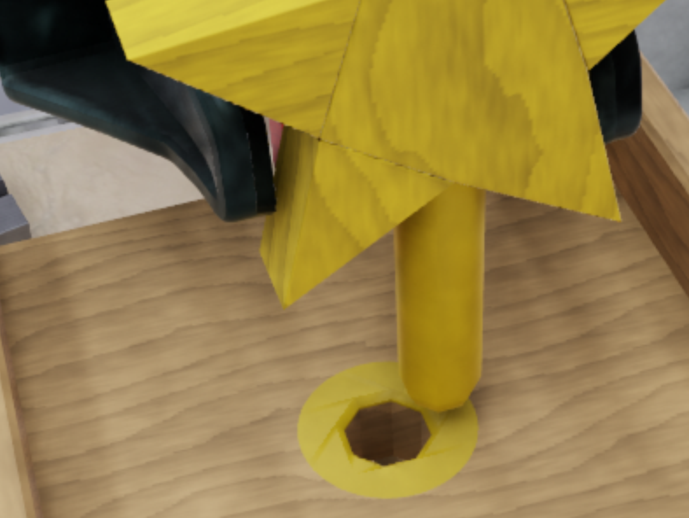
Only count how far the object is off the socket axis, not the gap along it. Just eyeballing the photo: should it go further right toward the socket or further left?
It should go further left.
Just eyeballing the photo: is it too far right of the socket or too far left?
It's too far right.
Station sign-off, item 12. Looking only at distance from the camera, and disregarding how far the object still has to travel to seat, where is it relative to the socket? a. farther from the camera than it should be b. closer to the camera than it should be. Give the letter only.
a
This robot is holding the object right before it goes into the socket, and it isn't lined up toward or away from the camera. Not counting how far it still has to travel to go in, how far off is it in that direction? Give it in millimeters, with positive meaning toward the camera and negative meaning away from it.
-3.6 mm
